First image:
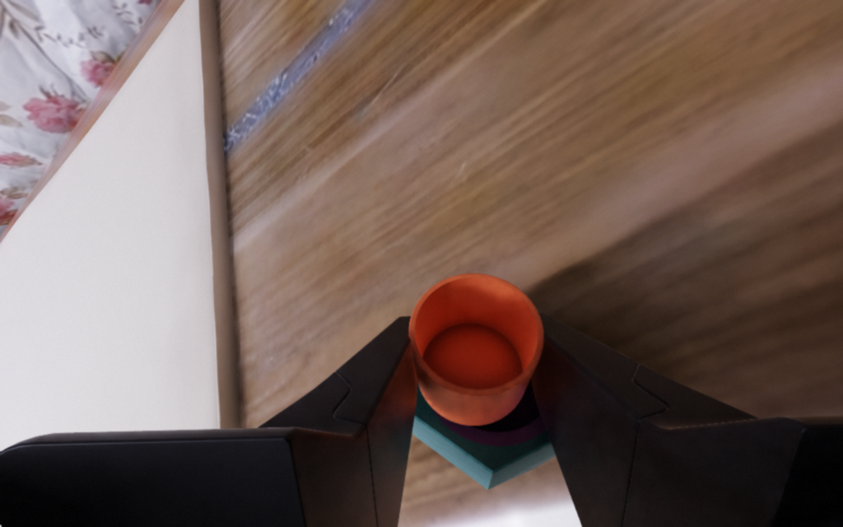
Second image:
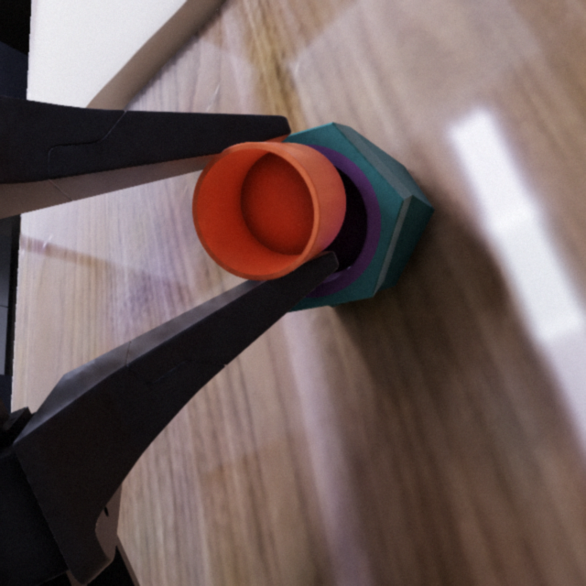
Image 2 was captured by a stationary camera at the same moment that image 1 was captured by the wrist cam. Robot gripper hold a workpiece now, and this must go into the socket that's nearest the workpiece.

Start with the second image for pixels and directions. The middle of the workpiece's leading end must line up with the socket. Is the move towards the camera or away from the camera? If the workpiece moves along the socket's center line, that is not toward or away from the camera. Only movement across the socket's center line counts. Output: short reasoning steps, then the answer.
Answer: The second image: leading end at (291, 202), socket at (304, 223)
The first image: leading end at (470, 371), socket at (493, 369)
Let g be the gap along the axis, d the offset away from the second image's camera, and s the offset downward in the second image
s ≈ -5.9 mm
In the second image it looks 1.1 mm out along the axis: 0.29 g + 0.96 d + 0.07 s = 1.1
In the first image it looks -1.5 mm out along the axis: 0.39 g - 0.9 d + 0.19 s = -1.5
Solving: g = 1.6 mm, d = 1.1 mm
Final answer: towards

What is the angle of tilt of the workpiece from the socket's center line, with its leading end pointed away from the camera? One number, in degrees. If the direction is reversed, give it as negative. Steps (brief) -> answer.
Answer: Leading end at (291, 202)
20 mm back along its center line: (262, 210)
If it were straight, that would be at (264, 208)
The difference has a component of 3.0 px away from the camera
At about 4.36 px/mm, that's 3.0 / 4.36 = 0.7 mm
Its back end leans asin(0.7 / 20) = 2° that way, so its leading end points towards the camera
Final answer: -2

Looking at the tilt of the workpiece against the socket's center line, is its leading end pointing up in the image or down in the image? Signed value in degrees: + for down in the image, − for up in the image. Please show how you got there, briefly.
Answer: Leading end at (291, 202)
20 mm back along its center line: (262, 210)
If it were straight, that would be at (264, 208)
The difference has a component of 1.5 px down in the image
At about 4.69 px/mm, that's 1.5 / 4.69 = 0.3 mm
Its back end leans asin(0.3 / 20) = 1° that way, so its leading end points up in the image
Final answer: -1
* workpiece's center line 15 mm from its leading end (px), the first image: (473, 347)
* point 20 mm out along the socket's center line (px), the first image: (498, 334)
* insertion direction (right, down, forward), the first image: [0.07, 0.59, 0.80]
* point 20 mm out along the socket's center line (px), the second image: (279, 232)
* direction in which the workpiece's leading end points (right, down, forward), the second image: [0.31, -0.24, 0.92]
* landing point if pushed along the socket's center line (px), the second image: (293, 201)
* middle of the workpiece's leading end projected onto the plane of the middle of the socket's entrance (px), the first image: (470, 373)

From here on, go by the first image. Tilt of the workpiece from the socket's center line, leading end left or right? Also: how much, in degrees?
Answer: 1° left

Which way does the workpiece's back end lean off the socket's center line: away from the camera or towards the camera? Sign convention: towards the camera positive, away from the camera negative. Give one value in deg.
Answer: 2

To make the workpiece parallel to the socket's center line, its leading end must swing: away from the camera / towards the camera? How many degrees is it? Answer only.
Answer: 2° towards
